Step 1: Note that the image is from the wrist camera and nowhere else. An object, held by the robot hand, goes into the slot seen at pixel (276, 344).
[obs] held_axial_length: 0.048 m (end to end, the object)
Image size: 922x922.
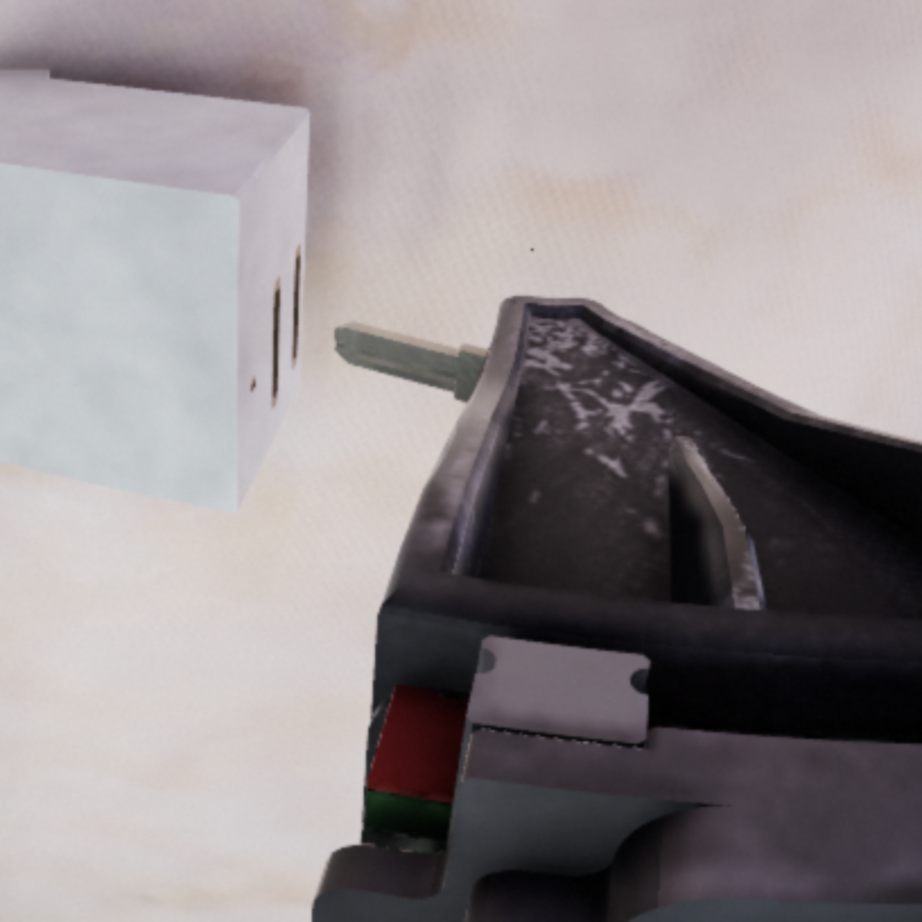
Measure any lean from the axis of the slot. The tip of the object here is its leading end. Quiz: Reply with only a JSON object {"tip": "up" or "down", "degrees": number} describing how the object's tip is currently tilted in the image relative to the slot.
{"tip": "up", "degrees": 6}
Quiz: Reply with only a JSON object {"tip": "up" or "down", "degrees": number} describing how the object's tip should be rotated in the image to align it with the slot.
{"tip": "down", "degrees": 6}
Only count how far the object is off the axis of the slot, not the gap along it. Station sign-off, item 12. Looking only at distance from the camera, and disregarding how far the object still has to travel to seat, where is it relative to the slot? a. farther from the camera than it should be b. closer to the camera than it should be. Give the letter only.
b
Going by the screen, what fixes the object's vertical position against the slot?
Bring it lower
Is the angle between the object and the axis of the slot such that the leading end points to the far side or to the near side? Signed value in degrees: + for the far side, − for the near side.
12
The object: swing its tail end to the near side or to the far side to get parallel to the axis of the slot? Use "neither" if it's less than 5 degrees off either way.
far side
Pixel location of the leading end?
(336, 338)
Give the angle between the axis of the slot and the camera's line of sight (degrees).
77 degrees
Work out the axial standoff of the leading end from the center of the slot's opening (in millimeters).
10 mm
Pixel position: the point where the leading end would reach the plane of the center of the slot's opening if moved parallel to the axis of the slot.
(265, 327)
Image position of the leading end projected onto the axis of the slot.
(343, 355)
